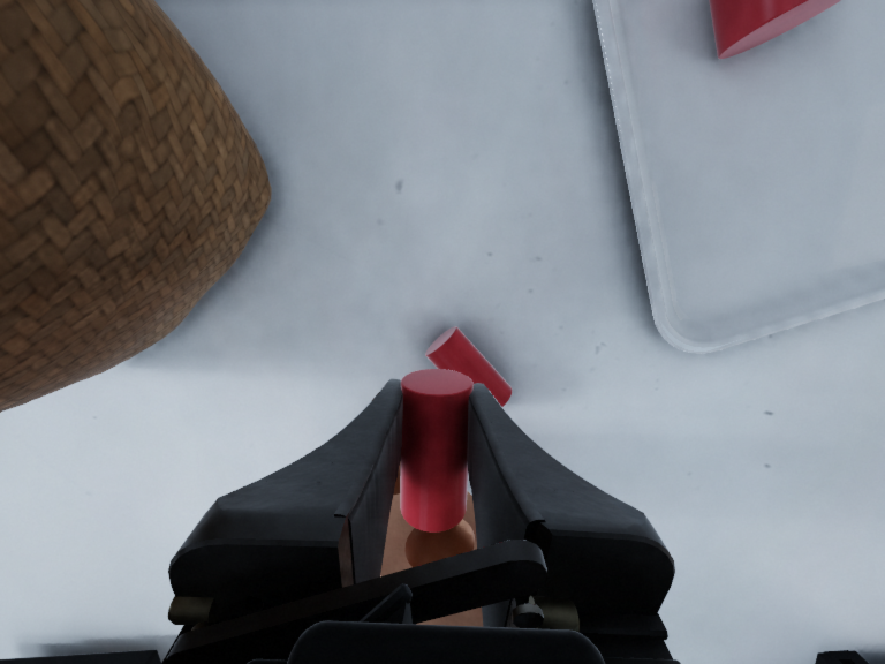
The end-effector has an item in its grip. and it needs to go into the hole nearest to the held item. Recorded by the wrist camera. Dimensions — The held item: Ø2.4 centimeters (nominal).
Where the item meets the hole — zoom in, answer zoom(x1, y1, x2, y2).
zoom(340, 320, 610, 590)
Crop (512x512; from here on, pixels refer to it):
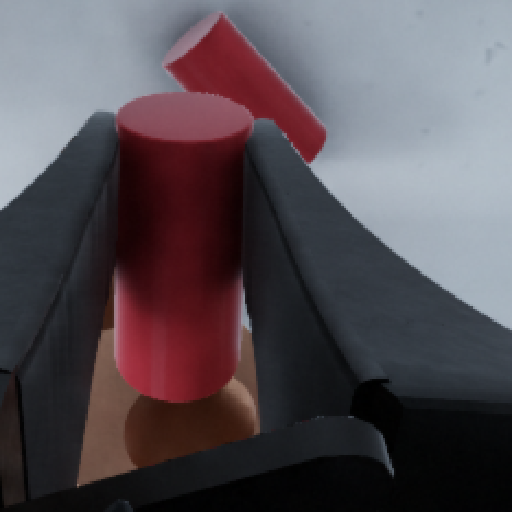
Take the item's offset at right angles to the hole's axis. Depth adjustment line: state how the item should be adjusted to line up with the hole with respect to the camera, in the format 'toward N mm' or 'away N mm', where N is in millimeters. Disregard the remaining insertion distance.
toward 1.7 mm
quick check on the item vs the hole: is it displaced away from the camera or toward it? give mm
away from the camera, 1.7 mm
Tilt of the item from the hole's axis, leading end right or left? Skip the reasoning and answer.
left
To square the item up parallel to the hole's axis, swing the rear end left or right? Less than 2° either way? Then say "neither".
left
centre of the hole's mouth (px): (189, 420)
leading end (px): (177, 353)
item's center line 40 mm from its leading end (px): (183, 161)
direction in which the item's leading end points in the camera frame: [-0.03, 0.97, 0.23]
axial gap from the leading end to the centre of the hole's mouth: 14.1 mm
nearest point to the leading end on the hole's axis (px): (178, 359)
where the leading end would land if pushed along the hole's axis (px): (189, 412)
